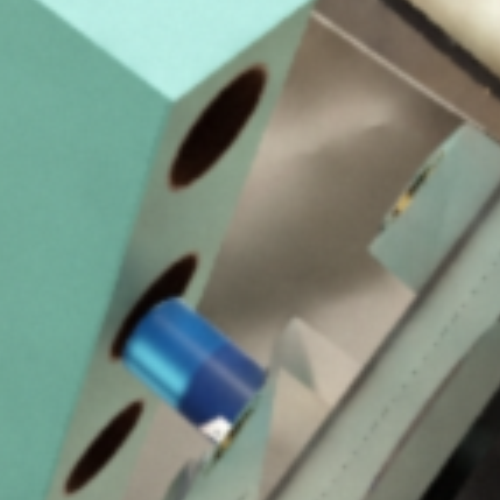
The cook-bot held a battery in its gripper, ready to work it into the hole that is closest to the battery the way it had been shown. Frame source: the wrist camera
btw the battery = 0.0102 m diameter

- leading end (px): [149, 329]
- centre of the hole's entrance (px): [154, 306]
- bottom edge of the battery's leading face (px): [120, 363]
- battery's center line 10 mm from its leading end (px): [211, 382]
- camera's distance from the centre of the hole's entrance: 19.4 cm
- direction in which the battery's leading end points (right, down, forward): [-0.75, -0.56, 0.35]
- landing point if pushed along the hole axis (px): [129, 314]
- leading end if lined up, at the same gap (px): [173, 321]

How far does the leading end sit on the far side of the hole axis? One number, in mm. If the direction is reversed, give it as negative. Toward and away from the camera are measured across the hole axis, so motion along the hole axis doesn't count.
-7

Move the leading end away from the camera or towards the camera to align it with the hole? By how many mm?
away, 7 mm

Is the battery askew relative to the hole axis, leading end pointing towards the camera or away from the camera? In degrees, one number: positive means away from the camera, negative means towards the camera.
5
